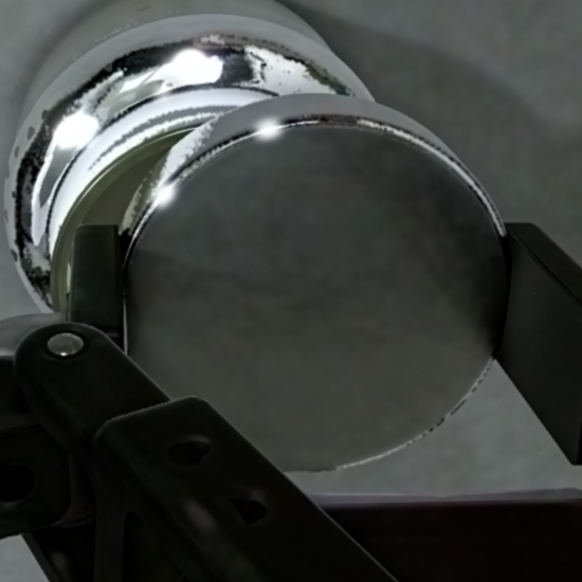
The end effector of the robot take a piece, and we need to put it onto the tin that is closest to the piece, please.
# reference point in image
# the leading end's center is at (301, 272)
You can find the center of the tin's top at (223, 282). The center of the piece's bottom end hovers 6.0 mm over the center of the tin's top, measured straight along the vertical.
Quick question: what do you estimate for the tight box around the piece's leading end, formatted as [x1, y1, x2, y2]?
[113, 92, 489, 431]

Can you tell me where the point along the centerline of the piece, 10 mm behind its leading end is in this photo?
(312, 301)

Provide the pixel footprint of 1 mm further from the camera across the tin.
4.9

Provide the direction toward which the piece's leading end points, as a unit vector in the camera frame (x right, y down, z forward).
[-0.03, -0.33, 0.94]

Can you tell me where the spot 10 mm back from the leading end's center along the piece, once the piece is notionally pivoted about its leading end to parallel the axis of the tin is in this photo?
(315, 305)

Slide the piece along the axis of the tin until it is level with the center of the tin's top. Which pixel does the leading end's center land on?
(294, 255)

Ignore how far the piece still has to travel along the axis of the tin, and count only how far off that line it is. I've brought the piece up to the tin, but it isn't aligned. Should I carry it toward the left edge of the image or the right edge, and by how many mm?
The left edge, 13 mm

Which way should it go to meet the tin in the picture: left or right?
Left

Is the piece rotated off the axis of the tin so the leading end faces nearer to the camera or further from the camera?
further

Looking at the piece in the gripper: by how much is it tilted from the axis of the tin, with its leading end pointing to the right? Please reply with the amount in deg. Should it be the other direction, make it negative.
1

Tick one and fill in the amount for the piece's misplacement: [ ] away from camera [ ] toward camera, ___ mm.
Toward camera, 1 mm
